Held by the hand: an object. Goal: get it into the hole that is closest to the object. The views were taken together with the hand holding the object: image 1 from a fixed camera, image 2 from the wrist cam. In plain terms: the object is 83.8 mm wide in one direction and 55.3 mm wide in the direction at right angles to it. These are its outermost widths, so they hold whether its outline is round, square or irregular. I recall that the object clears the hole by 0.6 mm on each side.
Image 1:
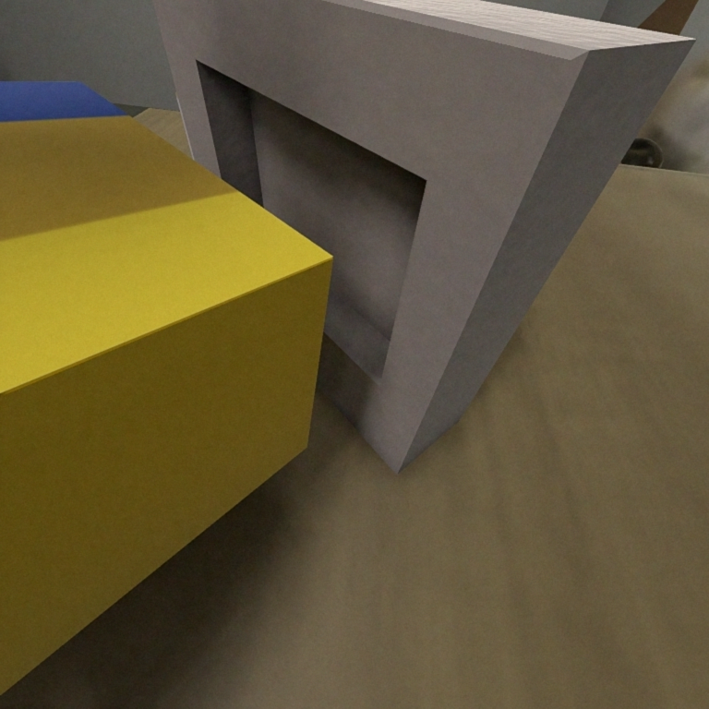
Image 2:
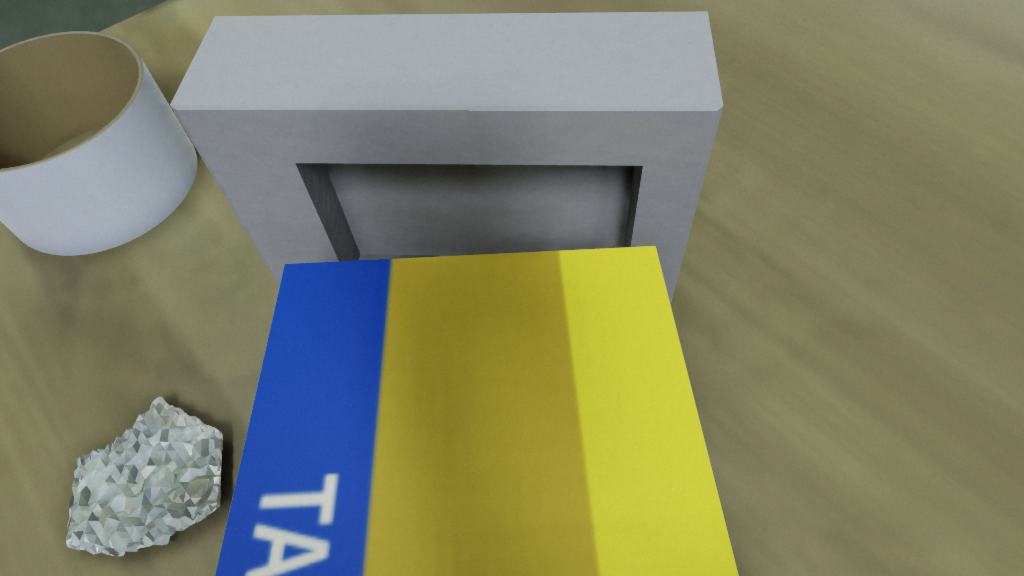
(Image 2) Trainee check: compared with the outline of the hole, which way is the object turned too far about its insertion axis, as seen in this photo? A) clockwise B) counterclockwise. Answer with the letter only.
A

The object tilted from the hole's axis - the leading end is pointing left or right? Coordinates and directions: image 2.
Left

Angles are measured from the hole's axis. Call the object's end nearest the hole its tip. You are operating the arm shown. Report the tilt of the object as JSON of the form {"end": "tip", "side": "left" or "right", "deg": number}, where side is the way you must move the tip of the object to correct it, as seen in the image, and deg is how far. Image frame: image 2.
{"end": "tip", "side": "right", "deg": 6}

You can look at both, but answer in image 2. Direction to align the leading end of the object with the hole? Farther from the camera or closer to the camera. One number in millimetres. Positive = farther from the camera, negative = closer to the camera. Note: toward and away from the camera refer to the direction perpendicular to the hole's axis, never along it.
-2.3

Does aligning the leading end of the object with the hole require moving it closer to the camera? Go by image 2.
Yes

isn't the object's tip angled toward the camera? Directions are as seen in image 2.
no

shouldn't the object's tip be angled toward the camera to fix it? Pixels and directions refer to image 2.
yes

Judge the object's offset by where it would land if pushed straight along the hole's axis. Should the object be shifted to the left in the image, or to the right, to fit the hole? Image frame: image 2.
It should be shifted to the left.

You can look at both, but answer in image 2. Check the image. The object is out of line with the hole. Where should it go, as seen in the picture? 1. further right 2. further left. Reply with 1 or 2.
2
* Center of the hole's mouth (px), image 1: (289, 226)
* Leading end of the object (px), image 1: (199, 273)
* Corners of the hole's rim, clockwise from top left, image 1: (195, 59), (427, 180), (379, 386), (235, 244)
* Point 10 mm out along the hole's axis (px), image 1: (257, 237)
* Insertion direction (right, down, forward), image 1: [0.77, -0.45, 0.46]
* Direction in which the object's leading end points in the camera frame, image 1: [0.68, -0.46, 0.58]
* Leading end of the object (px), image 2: (478, 327)
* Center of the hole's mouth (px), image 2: (476, 236)
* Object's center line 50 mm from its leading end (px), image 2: (481, 519)
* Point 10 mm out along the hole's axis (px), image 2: (473, 266)
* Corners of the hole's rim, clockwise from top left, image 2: (295, 163), (642, 165), (622, 296), (351, 290)
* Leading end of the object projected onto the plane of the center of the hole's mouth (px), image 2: (486, 243)
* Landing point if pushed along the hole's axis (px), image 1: (295, 239)

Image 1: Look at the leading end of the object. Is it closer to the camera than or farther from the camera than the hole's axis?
Closer
